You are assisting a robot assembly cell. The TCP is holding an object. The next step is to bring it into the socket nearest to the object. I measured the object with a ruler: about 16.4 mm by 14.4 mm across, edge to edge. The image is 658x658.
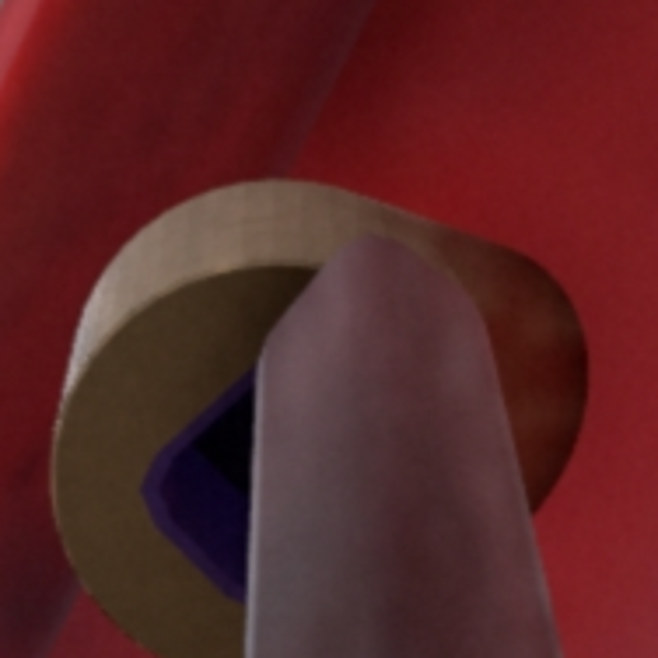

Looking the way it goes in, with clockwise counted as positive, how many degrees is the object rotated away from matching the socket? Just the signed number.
-8

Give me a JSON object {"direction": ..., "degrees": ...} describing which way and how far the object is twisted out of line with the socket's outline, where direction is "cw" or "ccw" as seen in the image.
{"direction": "ccw", "degrees": 8}

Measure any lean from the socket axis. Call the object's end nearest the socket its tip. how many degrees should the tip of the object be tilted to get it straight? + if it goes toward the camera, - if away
+2°

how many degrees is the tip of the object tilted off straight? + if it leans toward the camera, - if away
-2°

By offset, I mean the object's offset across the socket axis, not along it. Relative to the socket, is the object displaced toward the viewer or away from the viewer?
Toward the viewer

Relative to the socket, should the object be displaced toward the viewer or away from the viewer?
Away from the viewer

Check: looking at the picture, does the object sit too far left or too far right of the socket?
Too far right

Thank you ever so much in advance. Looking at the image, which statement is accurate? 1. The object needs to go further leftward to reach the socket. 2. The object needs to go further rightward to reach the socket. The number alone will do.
1
